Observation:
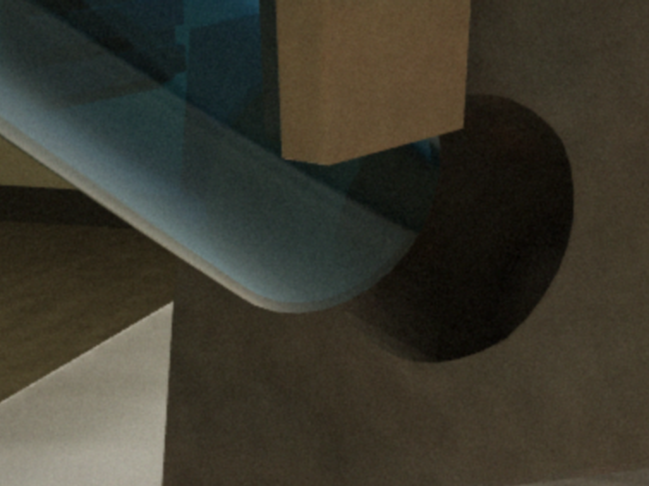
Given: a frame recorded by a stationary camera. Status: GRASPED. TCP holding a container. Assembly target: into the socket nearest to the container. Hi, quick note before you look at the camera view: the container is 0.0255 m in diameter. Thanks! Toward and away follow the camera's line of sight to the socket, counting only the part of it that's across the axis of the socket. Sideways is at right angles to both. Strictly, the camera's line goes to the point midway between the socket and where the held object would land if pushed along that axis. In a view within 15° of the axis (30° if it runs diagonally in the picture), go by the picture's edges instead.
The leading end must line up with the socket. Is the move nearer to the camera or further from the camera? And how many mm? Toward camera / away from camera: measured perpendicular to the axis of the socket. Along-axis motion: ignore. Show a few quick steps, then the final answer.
Leading end at (316,181), socket at (451,227)
Gap along the axis ≈ 22.6 mm
Pushed straight in, it lands at (451,264)
Its miss has a component of 19.3 px nearer to the camera
Scale that way ≈ 7.88 px/mm
Offset = 19.3 / 7.88 = 2.4 mm
Answer: Further, 2.4 mm
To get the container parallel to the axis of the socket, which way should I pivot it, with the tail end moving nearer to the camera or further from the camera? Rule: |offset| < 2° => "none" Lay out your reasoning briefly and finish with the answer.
If it were straight, the container would be seen about 43° from end-on
It's seen about 39° from end-on
Its tail end leans 43 - 39 = 4° nearer to the camera, so its leading end points further from the camera
Answer: Further
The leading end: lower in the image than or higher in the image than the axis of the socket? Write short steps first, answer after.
Leading end at (316,181), socket at (451,227)
Gap along the axis ≈ 22.6 mm
Pushed straight in, it lands at (451,264)
Its miss has a component of 31.1 px toward the bottom of the picture
Scale that way ≈ 9.94 px/mm
Offset = 31.1 / 9.94 = 3.1 mm
Answer: Lower
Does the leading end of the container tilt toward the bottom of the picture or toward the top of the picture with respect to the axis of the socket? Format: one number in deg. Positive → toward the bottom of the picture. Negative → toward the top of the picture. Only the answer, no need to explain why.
3
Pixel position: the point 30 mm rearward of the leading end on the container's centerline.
(119,35)
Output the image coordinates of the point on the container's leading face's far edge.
(223,121)
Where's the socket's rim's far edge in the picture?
(358,169)
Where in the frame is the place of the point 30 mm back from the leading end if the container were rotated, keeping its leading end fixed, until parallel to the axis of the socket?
(93,43)
